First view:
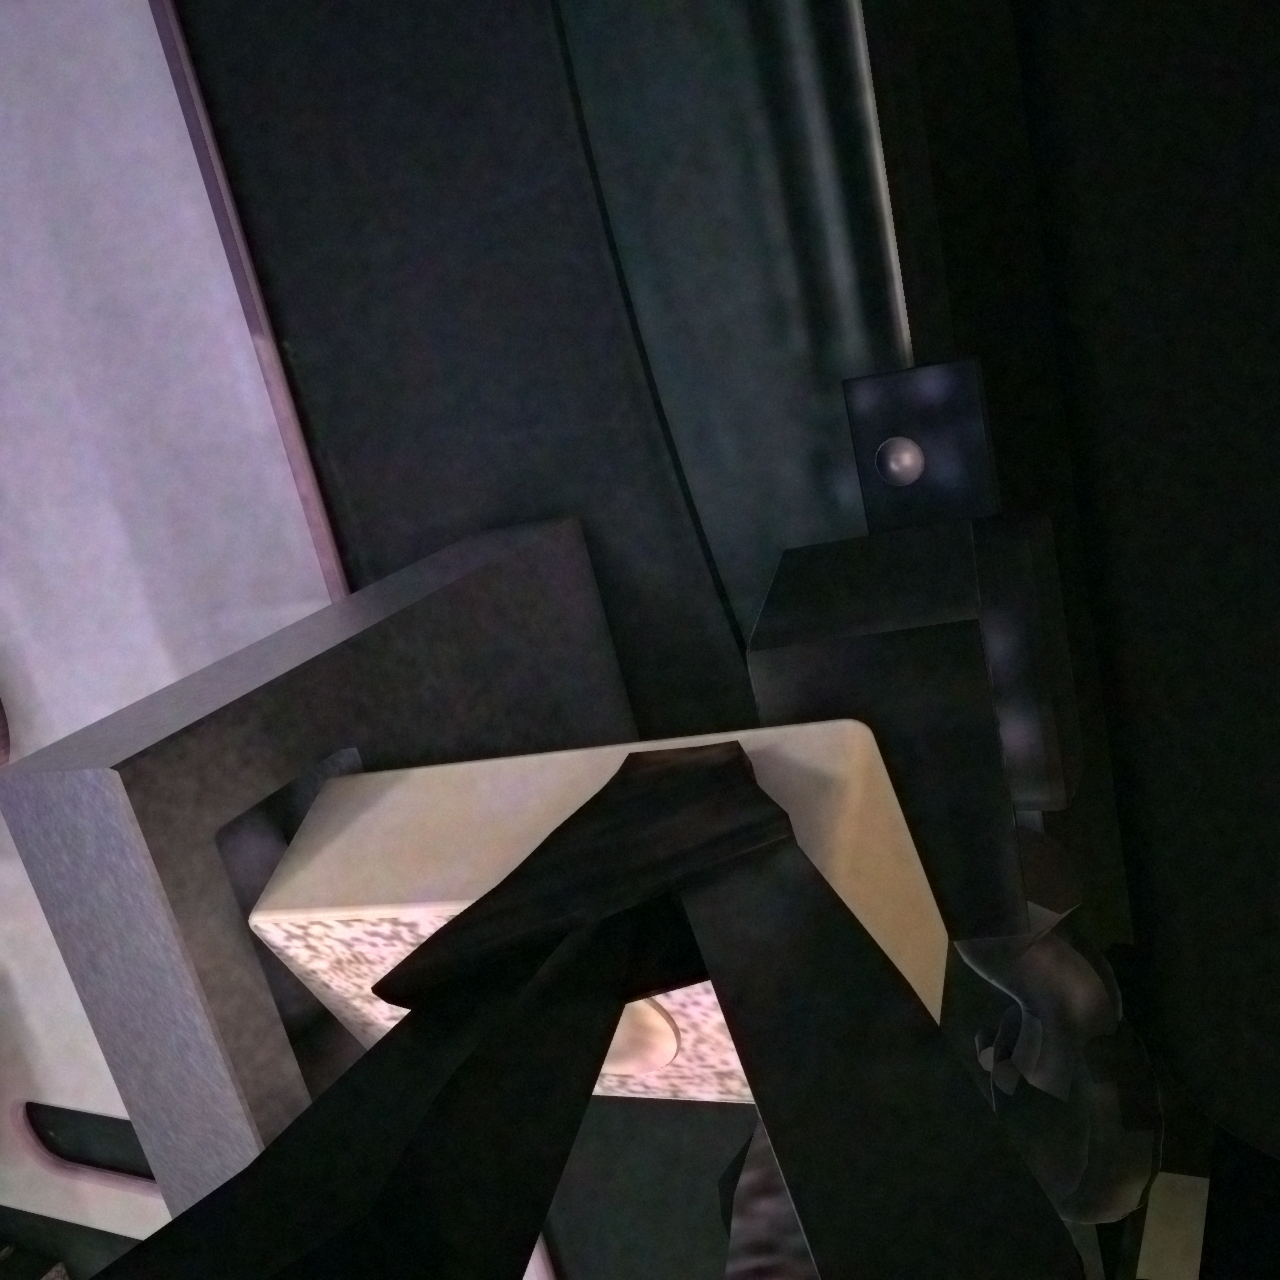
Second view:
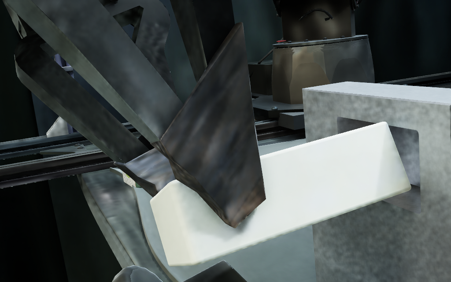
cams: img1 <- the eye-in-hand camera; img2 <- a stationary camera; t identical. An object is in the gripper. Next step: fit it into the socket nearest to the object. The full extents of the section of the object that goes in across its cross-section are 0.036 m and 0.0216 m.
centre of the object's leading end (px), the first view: (360, 933)
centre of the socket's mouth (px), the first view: (338, 928)
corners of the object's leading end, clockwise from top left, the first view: (321, 775), (458, 942), (397, 1086), (238, 920)
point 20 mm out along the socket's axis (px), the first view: (466, 932)
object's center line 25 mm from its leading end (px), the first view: (527, 925)
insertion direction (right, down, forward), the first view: [-0.86, 0.09, 0.50]
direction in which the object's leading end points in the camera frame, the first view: [-0.88, 0.14, 0.46]
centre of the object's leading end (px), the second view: (368, 165)
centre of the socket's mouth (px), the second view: (375, 161)
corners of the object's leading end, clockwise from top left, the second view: (330, 147), (389, 119), (415, 188), (350, 204)
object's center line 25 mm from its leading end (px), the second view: (304, 186)
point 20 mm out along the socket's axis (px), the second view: (322, 173)
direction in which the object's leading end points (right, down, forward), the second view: [0.90, -0.23, 0.38]
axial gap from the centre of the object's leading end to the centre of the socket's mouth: 1.5 mm
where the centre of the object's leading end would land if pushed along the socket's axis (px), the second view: (372, 164)
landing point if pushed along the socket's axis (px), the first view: (351, 932)

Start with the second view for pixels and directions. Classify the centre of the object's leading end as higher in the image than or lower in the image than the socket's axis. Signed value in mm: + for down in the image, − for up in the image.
1.0

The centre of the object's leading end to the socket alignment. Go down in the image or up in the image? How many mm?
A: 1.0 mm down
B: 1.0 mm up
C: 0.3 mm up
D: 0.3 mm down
B

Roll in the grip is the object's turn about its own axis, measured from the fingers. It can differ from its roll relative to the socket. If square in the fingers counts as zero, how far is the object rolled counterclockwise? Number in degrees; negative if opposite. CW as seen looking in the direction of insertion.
8.0

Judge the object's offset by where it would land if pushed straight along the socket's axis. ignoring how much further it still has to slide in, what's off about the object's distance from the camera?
it's too far

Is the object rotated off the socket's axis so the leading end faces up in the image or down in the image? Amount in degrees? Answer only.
3.6 degrees up

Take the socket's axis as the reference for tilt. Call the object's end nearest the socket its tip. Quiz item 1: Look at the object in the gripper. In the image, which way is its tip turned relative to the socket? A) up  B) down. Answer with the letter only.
A

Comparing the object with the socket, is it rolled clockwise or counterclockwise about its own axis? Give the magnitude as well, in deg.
23.1 degrees counterclockwise
